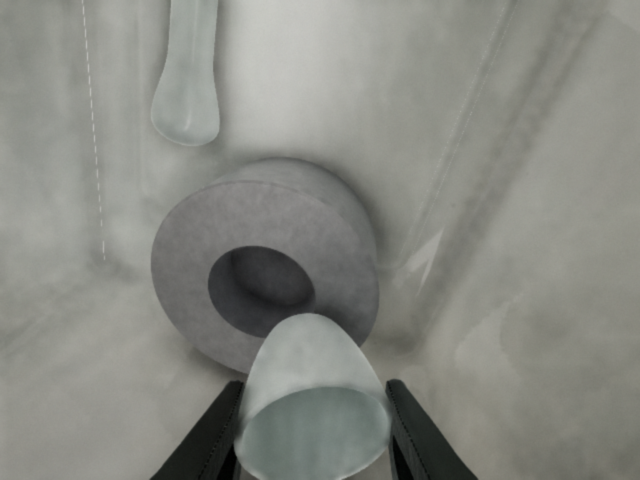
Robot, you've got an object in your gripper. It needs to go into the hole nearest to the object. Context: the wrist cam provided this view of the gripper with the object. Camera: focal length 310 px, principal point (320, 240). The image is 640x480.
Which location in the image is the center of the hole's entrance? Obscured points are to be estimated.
(261, 295)
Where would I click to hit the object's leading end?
(304, 341)
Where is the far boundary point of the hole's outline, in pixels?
(248, 334)
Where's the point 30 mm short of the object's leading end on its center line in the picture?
(314, 414)
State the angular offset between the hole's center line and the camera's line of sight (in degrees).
39.3°
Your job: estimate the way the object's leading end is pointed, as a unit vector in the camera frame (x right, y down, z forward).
[-0.14, -0.42, 0.90]
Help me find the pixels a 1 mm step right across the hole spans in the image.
2.6
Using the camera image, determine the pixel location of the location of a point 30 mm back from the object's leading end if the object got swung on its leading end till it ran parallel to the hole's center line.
(286, 414)
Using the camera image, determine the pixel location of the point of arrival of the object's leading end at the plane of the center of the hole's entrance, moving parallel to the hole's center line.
(306, 332)
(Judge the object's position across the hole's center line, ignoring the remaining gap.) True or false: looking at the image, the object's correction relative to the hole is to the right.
False
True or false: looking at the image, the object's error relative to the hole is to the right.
True
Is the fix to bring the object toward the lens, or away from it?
Toward the lens, 9.5 mm.
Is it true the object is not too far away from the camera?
No
